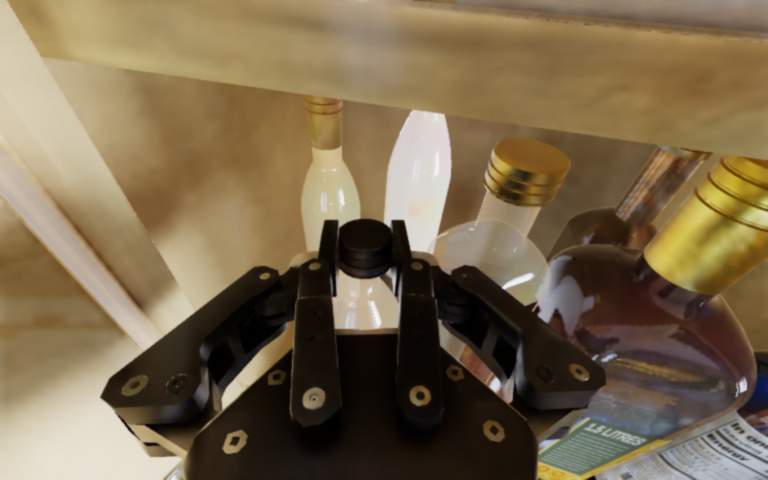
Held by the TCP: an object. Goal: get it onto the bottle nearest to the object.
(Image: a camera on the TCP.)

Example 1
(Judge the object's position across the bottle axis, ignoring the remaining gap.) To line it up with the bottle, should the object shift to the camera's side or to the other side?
the other side

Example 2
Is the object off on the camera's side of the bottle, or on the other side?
the camera's side

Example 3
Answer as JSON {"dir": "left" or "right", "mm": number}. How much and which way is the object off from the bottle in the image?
{"dir": "right", "mm": 3.5}

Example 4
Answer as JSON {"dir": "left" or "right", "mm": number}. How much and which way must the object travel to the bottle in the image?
{"dir": "left", "mm": 3.5}

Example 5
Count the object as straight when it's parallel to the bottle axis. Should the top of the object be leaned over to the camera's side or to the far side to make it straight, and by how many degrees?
To the camera's side, 6.7 degrees.

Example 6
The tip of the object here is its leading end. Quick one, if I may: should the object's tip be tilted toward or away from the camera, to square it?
Away

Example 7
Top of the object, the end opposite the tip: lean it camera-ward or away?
Camera-ward
